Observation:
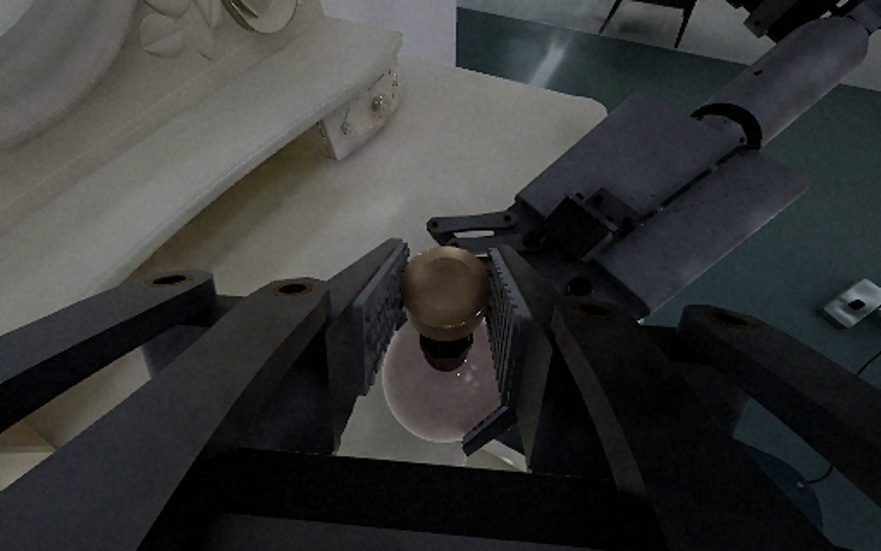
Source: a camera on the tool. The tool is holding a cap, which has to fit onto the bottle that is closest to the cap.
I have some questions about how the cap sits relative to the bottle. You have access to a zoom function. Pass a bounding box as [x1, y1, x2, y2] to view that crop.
[360, 220, 540, 400]
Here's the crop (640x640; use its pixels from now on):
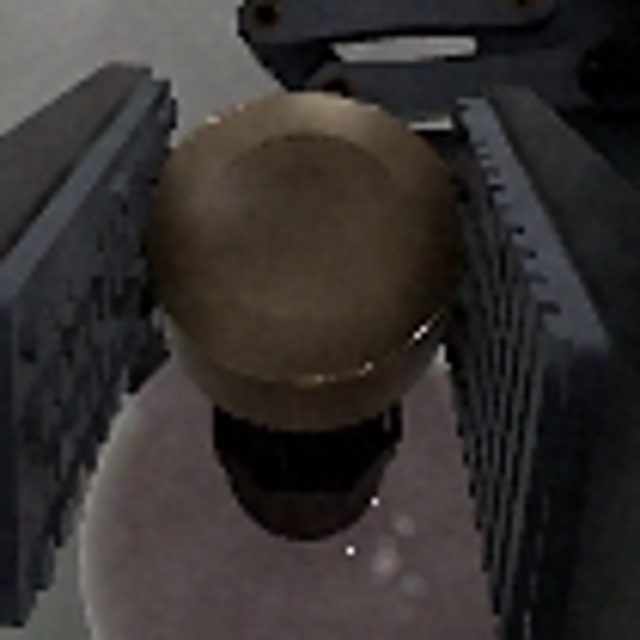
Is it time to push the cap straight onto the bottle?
Not yet. Move the cap 3.0 mm toward the camera. Then slide it straight on.
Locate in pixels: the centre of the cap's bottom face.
(303, 291)
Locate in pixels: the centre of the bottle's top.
(306, 396)
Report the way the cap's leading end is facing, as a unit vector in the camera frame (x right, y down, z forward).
[0.00, 0.49, 0.87]
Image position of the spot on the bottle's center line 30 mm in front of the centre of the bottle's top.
(307, 290)
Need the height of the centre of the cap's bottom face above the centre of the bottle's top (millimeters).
23.0 mm
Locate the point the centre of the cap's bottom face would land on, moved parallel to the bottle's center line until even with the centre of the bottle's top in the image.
(303, 371)
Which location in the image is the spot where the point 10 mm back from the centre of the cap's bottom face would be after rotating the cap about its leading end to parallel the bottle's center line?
(303, 246)
